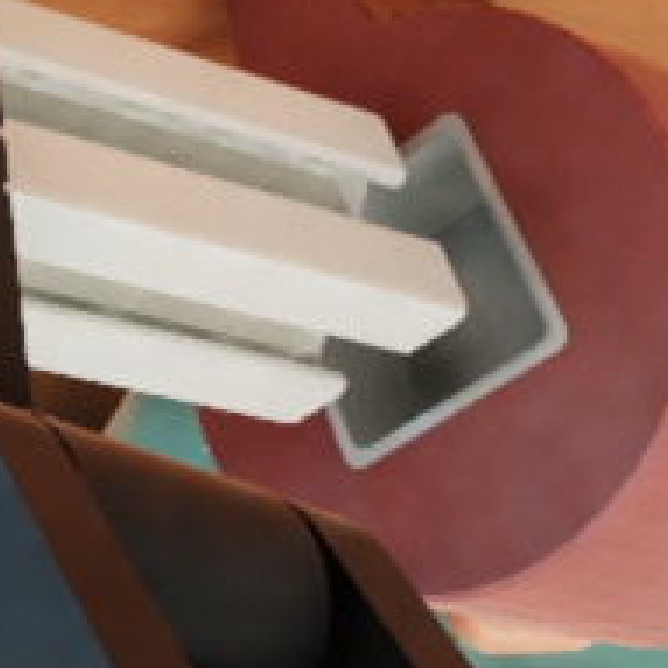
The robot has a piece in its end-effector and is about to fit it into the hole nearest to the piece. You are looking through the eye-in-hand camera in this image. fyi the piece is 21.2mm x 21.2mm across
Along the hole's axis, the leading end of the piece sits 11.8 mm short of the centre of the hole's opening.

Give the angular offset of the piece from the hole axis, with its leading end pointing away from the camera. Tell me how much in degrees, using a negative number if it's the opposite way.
1

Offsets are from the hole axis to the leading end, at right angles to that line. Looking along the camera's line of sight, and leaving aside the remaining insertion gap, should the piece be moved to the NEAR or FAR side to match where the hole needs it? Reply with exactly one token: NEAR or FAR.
FAR

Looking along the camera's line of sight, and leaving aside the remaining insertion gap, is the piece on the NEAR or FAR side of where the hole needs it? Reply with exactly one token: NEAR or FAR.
NEAR

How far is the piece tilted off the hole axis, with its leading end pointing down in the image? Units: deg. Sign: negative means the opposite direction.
-1

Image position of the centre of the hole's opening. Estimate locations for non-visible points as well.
[403, 289]

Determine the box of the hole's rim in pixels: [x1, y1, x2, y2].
[276, 126, 553, 454]

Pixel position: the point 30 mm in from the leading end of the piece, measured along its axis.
[77, 200]

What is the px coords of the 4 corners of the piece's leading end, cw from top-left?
[212, 230], [377, 108], [471, 314], [285, 429]

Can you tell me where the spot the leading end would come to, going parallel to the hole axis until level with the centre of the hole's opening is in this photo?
[422, 295]
